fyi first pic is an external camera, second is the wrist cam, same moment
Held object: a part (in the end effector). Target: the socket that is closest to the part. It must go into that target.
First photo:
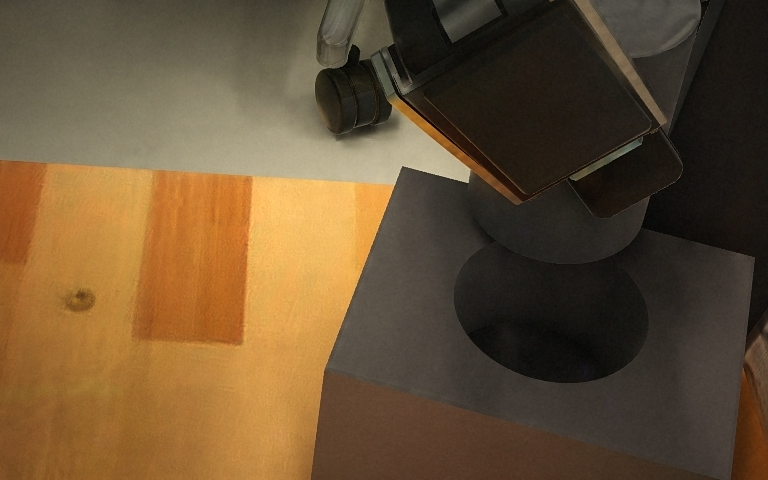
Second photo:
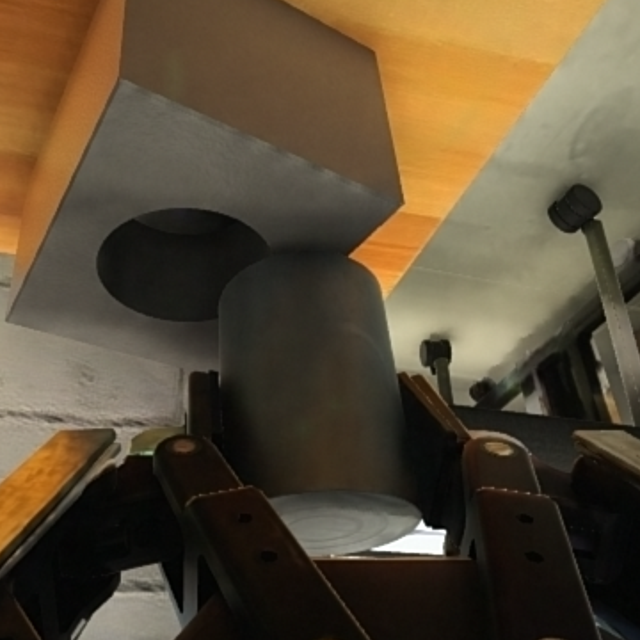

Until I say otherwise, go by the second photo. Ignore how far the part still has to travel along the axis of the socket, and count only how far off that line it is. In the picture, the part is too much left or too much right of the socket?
Too much right

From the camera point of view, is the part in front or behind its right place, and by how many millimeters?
Behind, 12.1 mm

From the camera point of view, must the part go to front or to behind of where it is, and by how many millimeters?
To front, 12.1 mm

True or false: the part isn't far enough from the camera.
False

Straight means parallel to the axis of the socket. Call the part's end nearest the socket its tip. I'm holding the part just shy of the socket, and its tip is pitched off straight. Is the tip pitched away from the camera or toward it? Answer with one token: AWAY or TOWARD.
AWAY

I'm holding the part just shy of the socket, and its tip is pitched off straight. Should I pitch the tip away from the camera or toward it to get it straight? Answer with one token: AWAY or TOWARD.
TOWARD

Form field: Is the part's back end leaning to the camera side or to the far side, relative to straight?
The back end leans 2.1° to the camera side.
